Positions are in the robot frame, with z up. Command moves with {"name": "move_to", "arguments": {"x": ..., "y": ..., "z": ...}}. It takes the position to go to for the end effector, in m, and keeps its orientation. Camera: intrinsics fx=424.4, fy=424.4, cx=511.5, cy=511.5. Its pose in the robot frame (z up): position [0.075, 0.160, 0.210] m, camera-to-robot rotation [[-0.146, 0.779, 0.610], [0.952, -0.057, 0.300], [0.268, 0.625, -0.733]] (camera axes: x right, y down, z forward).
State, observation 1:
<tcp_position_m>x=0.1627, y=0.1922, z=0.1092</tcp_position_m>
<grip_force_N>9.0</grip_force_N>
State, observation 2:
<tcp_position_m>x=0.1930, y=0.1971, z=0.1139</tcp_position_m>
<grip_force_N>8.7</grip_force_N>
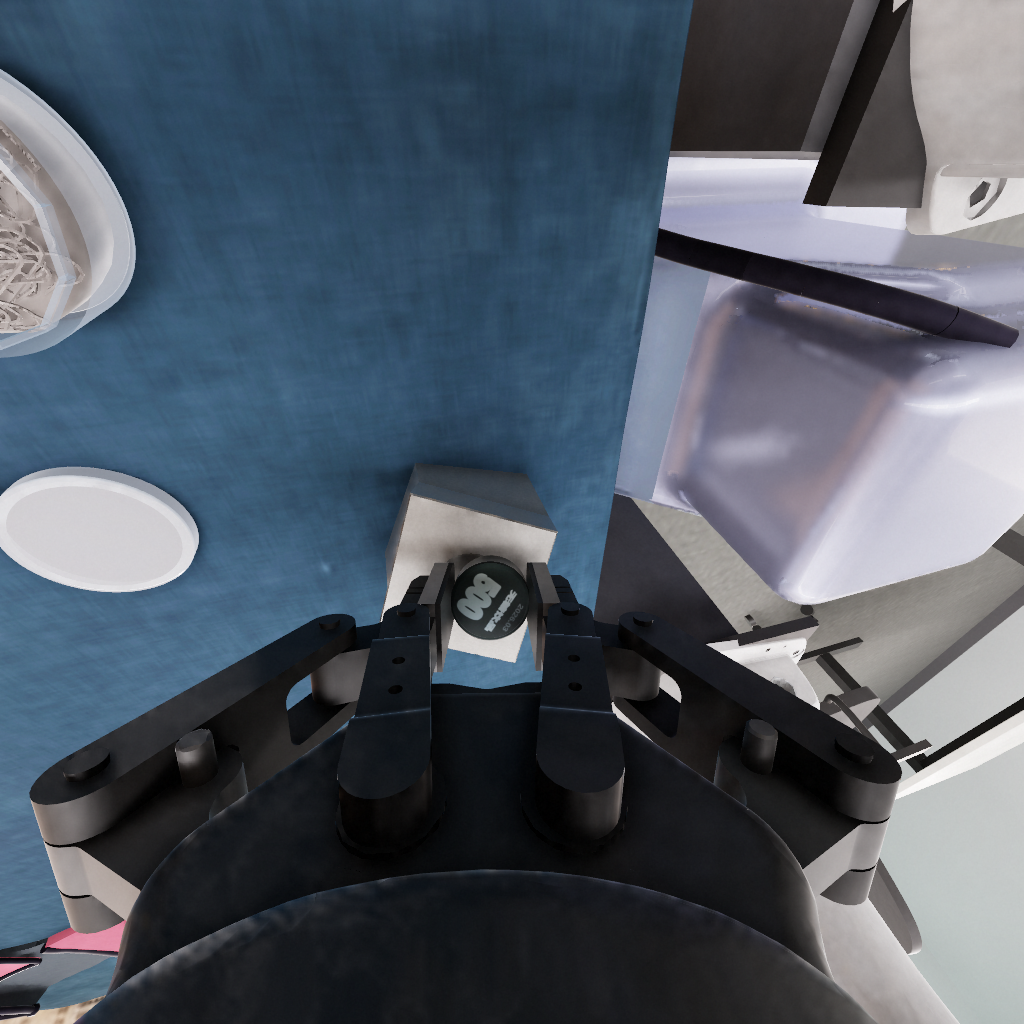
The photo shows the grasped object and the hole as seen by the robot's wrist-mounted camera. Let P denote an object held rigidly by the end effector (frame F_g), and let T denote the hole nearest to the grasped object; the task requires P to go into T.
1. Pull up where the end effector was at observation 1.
x=0.1627, y=0.1922, z=0.1092

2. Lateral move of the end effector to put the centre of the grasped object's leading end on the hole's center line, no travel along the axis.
{"name": "move_to", "arguments": {"x": 0.1940, "y": 0.1895, "z": 0.1123}}
